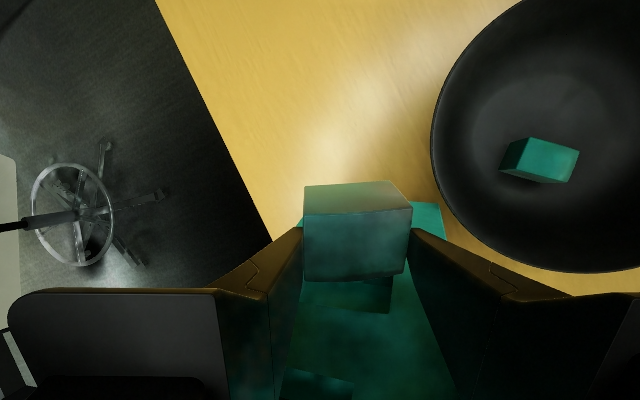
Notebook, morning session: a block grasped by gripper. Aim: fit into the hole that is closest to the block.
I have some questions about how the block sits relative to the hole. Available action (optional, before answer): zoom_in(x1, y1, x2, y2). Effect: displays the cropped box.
zoom_in(220, 110, 480, 370)
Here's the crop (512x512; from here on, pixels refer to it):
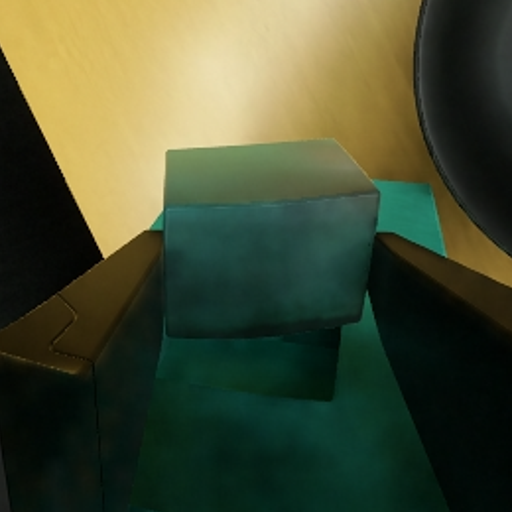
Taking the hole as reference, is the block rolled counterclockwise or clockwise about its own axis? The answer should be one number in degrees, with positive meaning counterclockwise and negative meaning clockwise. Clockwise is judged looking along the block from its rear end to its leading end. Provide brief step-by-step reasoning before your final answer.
Across its leading end, its midline runs from (166, 297) to (340, 288)
Matched to the hole, that would run from (170, 280) to (344, 305)
So it's rolled about 20° counterclockwise
Answer: 20
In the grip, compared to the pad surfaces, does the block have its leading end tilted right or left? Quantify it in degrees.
Right, 1 degree
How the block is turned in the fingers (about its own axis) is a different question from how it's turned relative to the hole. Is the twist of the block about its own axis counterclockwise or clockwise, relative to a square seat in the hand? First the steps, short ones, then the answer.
Across its leading end, its midline runs from (166, 297) to (340, 288)
Square in the fingers, that would run from (166, 293) to (342, 292)
So it's rolled about 4° counterclockwise
Answer: Counterclockwise
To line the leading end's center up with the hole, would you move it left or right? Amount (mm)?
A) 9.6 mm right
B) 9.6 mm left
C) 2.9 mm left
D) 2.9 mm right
C
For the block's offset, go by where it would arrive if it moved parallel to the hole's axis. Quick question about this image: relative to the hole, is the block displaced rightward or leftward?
It's displaced rightward.
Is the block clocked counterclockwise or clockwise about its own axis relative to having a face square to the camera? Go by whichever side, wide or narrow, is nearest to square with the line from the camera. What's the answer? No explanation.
Counterclockwise
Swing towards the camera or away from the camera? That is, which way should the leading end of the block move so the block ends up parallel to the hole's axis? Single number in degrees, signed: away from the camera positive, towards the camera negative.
0
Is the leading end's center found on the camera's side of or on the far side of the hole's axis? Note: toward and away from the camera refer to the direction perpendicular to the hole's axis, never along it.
Camera's side
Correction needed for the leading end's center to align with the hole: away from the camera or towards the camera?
Away
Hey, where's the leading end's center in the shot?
(254, 292)
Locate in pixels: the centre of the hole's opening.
(241, 331)
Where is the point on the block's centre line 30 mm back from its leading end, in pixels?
(258, 167)
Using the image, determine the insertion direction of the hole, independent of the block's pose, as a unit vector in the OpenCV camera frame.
[0.03, 0.92, 0.39]
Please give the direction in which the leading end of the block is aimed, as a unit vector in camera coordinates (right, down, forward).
[0.01, 0.92, 0.39]
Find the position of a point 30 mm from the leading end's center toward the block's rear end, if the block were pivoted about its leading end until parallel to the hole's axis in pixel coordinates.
(255, 167)
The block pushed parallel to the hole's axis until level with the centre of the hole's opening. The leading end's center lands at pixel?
(253, 345)
